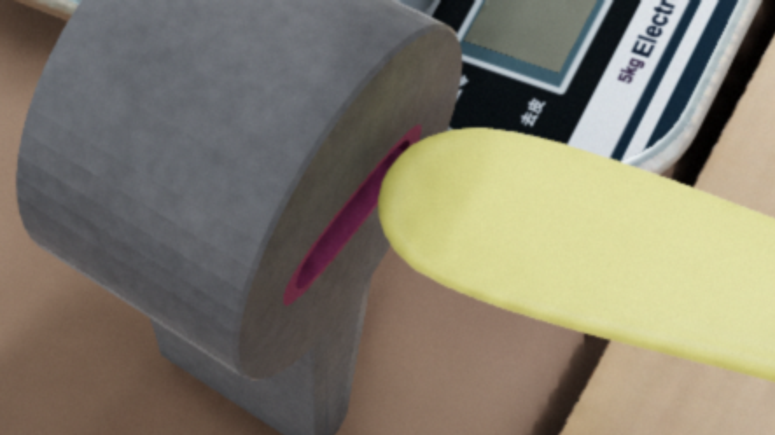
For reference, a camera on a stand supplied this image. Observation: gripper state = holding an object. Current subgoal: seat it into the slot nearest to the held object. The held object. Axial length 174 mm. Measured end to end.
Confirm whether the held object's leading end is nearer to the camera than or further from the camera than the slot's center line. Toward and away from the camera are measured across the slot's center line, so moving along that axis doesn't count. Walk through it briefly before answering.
Leading end at (385, 176), slot at (354, 213)
Gap along the axis ≈ 3.1 mm
Pushed straight in, it lands at (364, 165)
Its miss has a component of 15.1 px nearer to the camera
Scale that way ≈ 2.27 px/mm
Offset = 15.1 / 2.27 = 6.7 mm
Answer: Nearer

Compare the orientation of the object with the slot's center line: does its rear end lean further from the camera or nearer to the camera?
Further

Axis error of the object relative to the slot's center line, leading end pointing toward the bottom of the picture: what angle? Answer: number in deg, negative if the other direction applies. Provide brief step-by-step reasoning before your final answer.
Leading end at (385, 176)
30 mm back along its center line: (631, 256)
If it were straight, that would be at (609, 297)
The difference has a component of 47.2 px toward the top of the picture
At about 9.04 px/mm, that's 47.2 / 9.04 = 5.2 mm
Its rear end leans asin(5.2 / 30) = 10° that way, so its leading end points toward the bottom of the picture
Answer: +10

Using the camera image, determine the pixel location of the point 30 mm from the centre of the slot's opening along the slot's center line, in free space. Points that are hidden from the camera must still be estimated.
(562, 330)

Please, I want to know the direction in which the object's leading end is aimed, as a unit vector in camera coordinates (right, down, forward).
[-0.87, -0.36, 0.34]

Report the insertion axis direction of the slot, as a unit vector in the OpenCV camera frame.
[-0.78, -0.52, 0.36]

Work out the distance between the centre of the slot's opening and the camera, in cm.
16.4 cm
